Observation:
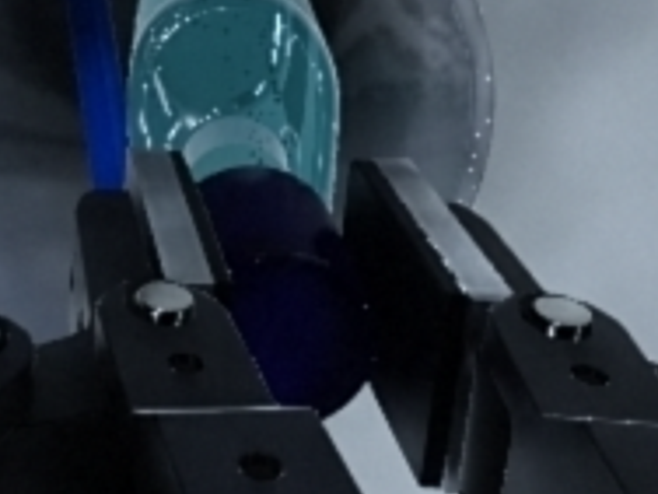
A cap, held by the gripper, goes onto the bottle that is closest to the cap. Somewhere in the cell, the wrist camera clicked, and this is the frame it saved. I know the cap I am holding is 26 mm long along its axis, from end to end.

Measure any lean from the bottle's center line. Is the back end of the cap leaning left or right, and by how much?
Right, 4°

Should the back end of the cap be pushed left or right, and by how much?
Left, 4°

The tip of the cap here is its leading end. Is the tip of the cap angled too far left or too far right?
Too far left

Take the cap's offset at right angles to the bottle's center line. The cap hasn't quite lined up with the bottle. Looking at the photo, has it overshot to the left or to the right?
It has overshot to the right.

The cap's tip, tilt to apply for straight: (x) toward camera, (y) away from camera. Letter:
y

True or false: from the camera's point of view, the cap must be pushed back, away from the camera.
False

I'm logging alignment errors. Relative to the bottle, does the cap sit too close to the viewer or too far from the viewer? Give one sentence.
It sits too far from the viewer.
